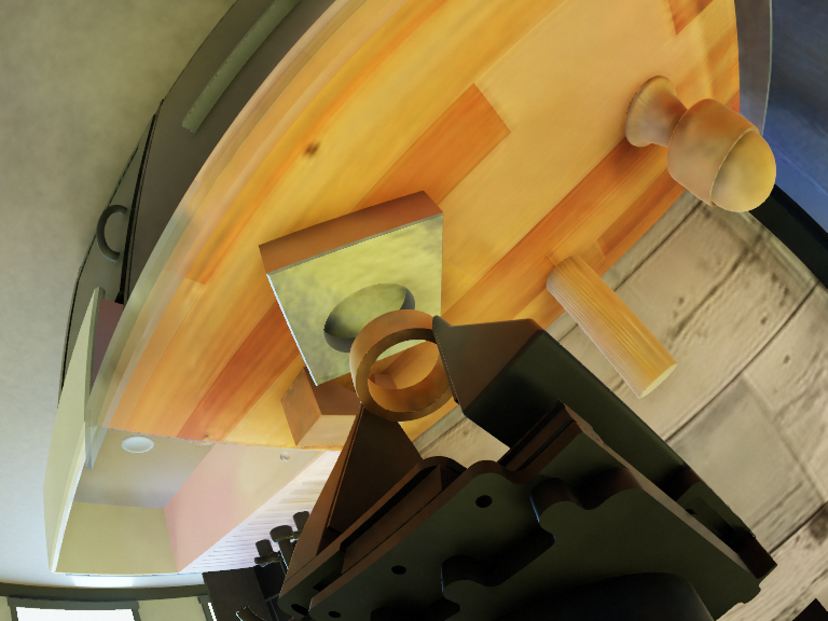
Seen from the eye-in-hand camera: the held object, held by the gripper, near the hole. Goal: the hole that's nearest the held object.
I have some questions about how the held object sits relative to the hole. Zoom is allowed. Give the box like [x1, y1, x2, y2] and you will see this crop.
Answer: [300, 220, 500, 420]
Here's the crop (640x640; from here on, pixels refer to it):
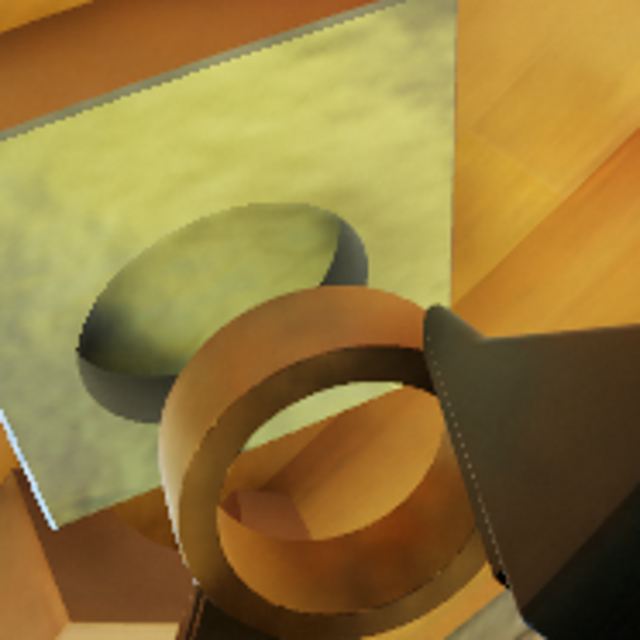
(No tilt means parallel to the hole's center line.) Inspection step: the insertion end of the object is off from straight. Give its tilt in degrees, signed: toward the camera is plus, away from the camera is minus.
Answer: -25°
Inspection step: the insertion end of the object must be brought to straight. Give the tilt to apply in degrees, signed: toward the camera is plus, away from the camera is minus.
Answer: 25°
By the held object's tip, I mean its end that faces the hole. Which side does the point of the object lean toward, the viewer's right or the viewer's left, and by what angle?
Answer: The viewer's right, 2°
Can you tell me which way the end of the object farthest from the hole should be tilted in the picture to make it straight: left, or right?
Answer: Right
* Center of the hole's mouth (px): (226, 321)
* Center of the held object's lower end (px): (322, 435)
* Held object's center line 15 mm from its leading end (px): (354, 504)
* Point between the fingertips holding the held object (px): (362, 466)
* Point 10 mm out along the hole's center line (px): (256, 377)
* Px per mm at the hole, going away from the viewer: 4.7
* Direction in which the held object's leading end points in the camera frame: [-0.27, -0.41, 0.87]
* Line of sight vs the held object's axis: 34°
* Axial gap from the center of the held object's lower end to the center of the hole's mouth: 22 mm
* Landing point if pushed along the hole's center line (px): (251, 306)
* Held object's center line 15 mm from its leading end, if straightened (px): (377, 534)
